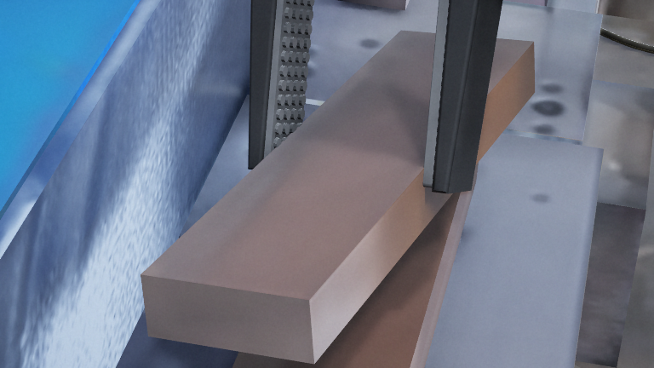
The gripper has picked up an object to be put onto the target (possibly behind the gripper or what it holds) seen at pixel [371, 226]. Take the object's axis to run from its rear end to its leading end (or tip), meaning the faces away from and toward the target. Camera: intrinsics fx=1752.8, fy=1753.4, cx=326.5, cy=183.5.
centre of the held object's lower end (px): [366, 198]
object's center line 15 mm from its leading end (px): [363, 150]
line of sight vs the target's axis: 55.0°
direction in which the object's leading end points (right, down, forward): [0.07, 0.90, 0.42]
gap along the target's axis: 17.6 mm
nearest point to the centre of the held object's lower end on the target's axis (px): [375, 176]
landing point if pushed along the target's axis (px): [362, 249]

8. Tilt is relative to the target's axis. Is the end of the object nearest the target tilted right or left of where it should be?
right

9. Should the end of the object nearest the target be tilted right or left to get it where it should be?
left

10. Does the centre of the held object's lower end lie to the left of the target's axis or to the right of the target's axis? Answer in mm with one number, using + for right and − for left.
-2.2

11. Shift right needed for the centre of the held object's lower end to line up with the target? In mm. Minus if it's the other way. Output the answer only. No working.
2.2

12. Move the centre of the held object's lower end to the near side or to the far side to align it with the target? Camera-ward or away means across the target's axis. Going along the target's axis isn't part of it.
far side

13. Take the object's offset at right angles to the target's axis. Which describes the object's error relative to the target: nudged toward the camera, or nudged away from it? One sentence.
It's nudged toward the camera.

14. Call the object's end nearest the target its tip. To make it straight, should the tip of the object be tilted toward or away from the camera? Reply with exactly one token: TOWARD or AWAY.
AWAY

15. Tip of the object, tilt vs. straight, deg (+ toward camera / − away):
8.4°

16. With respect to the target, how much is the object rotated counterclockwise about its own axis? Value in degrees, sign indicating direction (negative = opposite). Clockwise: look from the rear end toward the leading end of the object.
-10.8

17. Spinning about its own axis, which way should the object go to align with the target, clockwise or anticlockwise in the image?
It should go anticlockwise.
